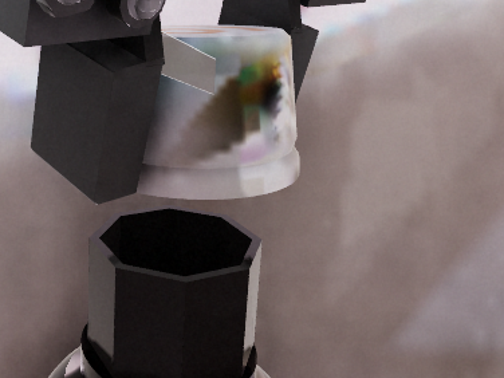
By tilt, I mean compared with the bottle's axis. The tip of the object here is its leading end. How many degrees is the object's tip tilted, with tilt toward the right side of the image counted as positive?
3°

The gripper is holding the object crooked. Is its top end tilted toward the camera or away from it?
away

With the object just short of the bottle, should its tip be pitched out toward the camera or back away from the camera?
Back away from the camera

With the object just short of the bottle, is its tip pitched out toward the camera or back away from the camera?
Out toward the camera

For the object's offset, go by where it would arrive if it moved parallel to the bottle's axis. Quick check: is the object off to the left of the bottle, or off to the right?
It's off to the right.

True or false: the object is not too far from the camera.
False

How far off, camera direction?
3 mm too far from the camera.

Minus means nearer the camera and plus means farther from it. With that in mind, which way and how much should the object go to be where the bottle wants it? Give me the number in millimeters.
-3 mm
